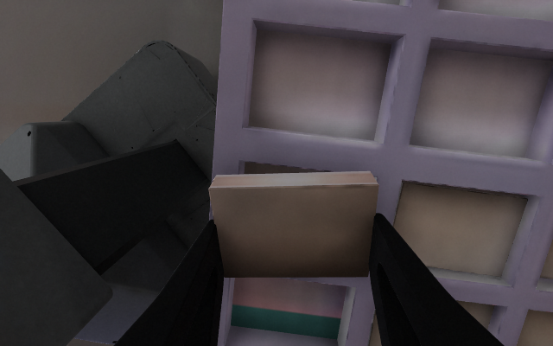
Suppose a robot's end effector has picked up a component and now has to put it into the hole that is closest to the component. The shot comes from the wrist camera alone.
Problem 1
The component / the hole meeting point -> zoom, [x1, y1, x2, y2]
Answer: [160, 50, 430, 320]
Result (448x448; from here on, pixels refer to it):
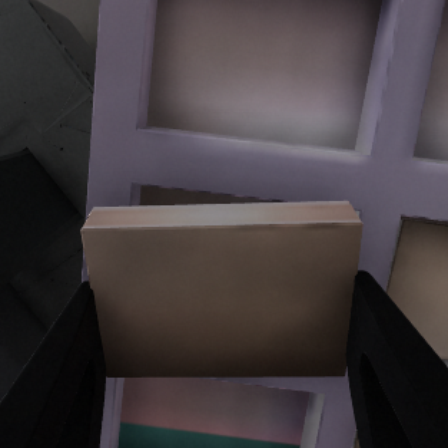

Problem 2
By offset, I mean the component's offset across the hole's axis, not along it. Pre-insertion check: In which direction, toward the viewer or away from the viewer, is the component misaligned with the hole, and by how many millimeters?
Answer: Toward the viewer, 5 mm

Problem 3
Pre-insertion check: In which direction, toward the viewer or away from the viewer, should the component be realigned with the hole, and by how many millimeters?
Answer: Away from the viewer, 5 mm

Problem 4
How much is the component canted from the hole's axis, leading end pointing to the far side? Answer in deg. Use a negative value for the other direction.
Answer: -13

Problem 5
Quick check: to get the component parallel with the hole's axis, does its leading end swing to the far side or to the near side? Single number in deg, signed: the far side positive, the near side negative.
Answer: 13

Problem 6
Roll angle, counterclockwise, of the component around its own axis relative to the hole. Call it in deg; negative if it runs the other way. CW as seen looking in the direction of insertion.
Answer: 9

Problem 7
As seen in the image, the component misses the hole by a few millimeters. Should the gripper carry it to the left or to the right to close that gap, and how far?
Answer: To the right, 3 mm

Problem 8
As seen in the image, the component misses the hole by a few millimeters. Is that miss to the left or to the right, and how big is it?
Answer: To the left, 3 mm

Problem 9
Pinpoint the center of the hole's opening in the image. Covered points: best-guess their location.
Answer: (235, 275)

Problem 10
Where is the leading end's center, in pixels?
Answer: (221, 280)

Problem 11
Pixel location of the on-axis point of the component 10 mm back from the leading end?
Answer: (221, 308)

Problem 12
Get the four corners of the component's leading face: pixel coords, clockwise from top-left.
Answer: (92, 206), (349, 199), (335, 345), (114, 347)

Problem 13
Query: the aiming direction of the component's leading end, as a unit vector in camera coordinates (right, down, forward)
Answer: [0.04, -0.43, 0.90]

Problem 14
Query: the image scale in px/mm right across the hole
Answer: 3.9

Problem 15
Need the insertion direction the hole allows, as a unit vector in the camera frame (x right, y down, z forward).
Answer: [0.05, -0.21, 0.98]

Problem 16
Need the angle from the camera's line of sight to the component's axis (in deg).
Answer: 34°

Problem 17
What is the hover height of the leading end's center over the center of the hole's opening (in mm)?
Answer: 16 mm

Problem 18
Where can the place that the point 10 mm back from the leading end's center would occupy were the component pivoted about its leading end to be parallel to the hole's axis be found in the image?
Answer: (221, 298)

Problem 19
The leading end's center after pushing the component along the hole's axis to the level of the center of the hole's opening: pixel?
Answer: (220, 257)

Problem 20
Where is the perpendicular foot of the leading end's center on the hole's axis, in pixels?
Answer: (238, 301)
